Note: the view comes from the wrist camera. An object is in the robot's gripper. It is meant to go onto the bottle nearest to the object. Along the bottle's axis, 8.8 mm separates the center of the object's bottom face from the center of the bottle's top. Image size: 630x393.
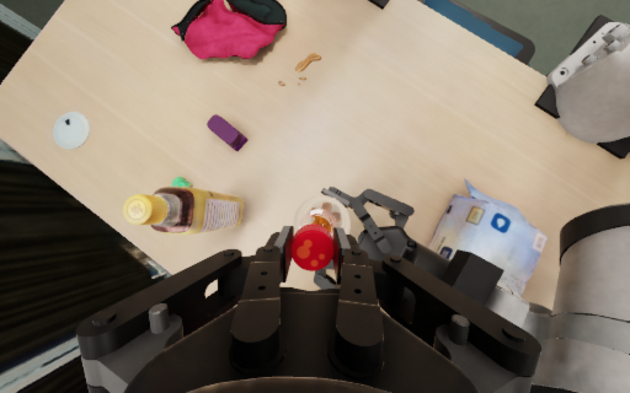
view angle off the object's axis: 20.1 degrees
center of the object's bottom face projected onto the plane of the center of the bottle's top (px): (313, 241)
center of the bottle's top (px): (317, 230)
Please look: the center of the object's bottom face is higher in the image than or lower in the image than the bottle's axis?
lower
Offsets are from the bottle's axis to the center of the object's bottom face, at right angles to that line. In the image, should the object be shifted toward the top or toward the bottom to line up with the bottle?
Toward the top
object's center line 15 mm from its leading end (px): (312, 251)
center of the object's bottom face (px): (312, 243)
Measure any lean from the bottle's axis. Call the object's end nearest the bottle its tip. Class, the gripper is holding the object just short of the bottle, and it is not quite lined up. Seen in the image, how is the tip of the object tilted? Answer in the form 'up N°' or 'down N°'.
up 12.0°
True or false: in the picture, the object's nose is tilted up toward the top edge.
True
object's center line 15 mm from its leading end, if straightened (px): (311, 246)
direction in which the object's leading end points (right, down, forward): [-0.01, -0.14, 0.99]
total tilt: 12.4 degrees
